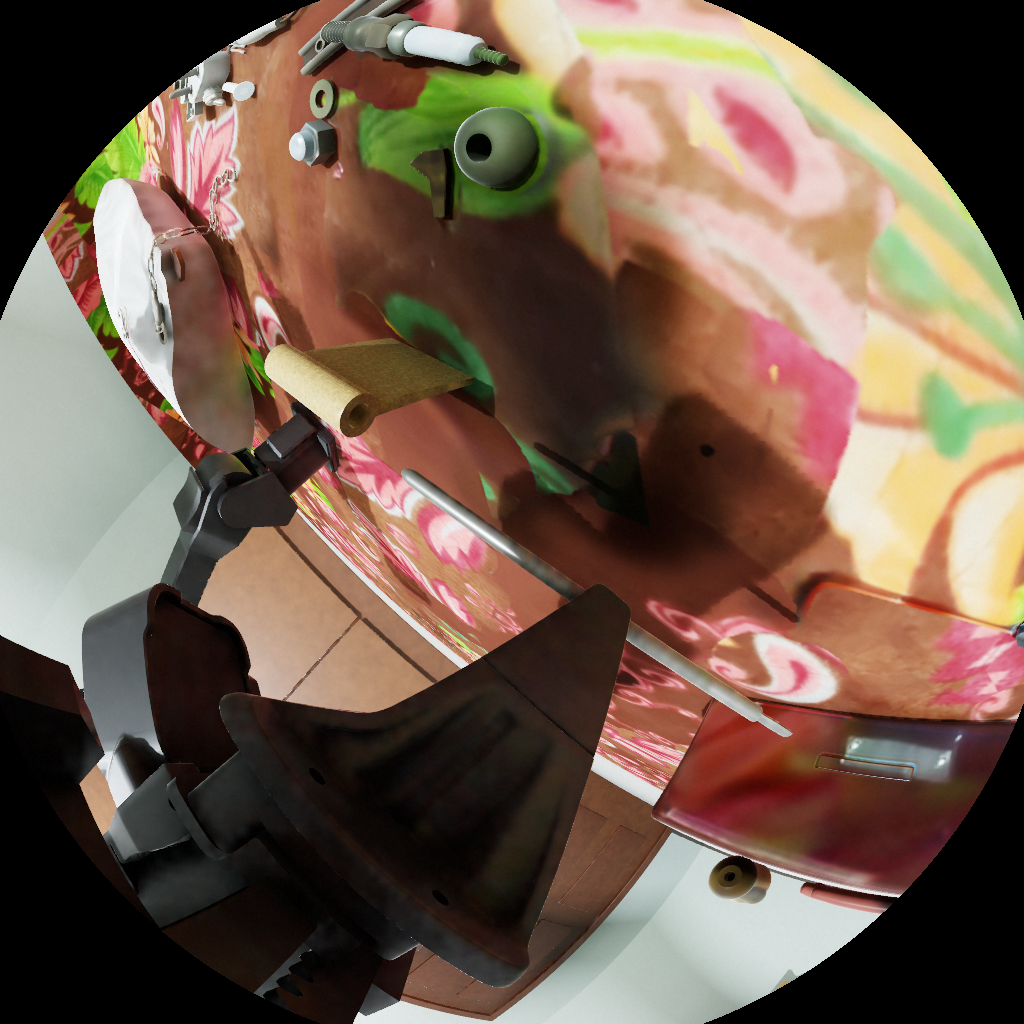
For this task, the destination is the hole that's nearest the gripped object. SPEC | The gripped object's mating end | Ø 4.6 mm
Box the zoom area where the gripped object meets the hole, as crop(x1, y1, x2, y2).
crop(300, 360, 480, 540)
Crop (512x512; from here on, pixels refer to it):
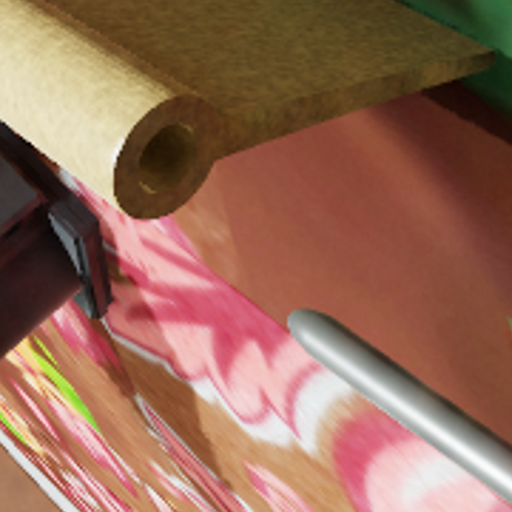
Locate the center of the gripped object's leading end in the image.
[292, 315]
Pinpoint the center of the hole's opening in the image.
[168, 158]
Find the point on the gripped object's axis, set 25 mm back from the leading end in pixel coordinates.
[477, 450]
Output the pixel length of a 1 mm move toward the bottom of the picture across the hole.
9.4
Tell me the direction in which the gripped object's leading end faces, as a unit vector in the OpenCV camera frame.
[-0.80, -0.54, 0.26]
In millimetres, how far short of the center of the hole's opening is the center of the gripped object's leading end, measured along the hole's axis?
21.0 mm
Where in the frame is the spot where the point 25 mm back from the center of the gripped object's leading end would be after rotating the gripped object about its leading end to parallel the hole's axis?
[478, 449]
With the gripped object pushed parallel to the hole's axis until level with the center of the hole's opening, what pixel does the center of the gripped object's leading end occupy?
[167, 223]
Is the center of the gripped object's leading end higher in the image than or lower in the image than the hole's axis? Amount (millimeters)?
lower, 5.8 mm
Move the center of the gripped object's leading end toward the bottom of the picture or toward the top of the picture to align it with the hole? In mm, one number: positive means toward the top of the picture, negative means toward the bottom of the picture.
5.8
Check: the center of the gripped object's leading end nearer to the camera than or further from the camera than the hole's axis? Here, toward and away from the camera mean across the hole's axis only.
further
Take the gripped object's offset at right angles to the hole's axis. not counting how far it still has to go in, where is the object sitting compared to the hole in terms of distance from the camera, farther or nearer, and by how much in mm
farther, 6.3 mm
